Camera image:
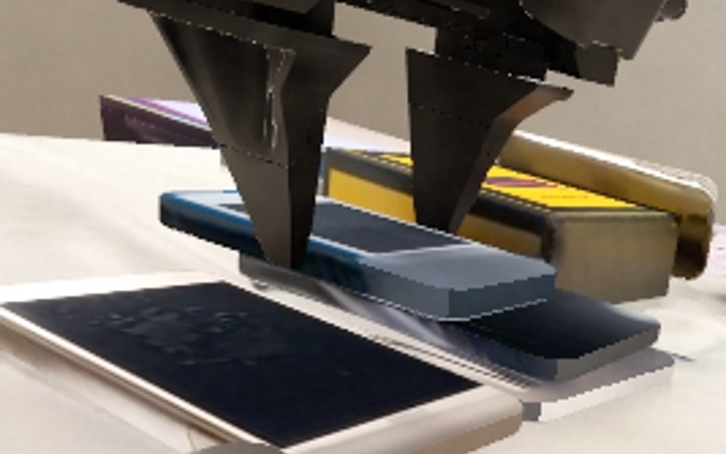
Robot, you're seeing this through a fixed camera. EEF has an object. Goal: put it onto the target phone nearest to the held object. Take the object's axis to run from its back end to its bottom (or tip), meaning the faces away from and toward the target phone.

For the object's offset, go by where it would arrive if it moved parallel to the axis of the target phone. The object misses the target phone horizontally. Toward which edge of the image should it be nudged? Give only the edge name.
right
